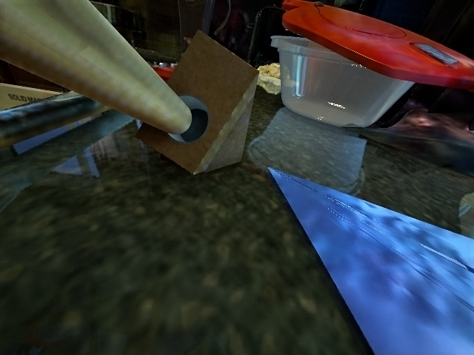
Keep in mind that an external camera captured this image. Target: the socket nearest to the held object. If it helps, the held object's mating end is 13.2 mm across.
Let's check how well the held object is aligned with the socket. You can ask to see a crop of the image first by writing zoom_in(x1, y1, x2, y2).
zoom_in(60, 30, 200, 170)
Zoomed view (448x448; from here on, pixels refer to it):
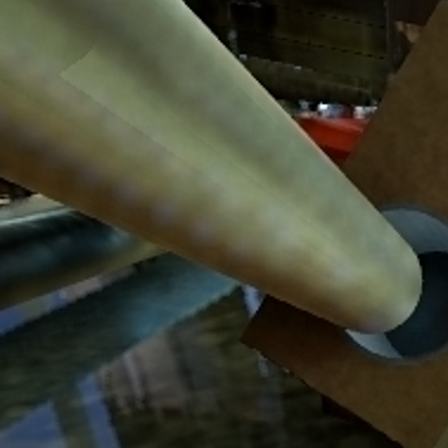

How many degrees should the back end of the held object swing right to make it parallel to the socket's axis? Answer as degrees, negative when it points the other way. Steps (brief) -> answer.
Leading end at (373, 282)
30 mm back along its center line: (242, 195)
If it were straight, that would be at (243, 200)
The difference has a component of 1.6 px left
At about 12.94 px/mm, that's 1.6 / 12.94 = 0.1 mm
Its back end leans asin(0.1 / 30) = 0° that way
Answer: 0

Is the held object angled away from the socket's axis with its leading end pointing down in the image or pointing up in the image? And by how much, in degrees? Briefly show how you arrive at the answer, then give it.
Leading end at (373, 282)
30 mm back along its center line: (242, 195)
If it were straight, that would be at (243, 200)
The difference has a component of 5.4 px up in the image
At about 13.57 px/mm, that's 5.4 / 13.57 = 0.4 mm
Its back end leans asin(0.4 / 30) = 1° that way, so its leading end points down in the image
Answer: Down, 1°

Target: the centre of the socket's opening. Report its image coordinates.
(401, 285)

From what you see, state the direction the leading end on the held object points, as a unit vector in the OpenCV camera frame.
[0.02, -0.08, 1.00]

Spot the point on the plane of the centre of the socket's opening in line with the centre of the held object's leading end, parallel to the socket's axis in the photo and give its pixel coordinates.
(378, 285)

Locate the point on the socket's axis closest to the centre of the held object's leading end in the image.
(397, 282)
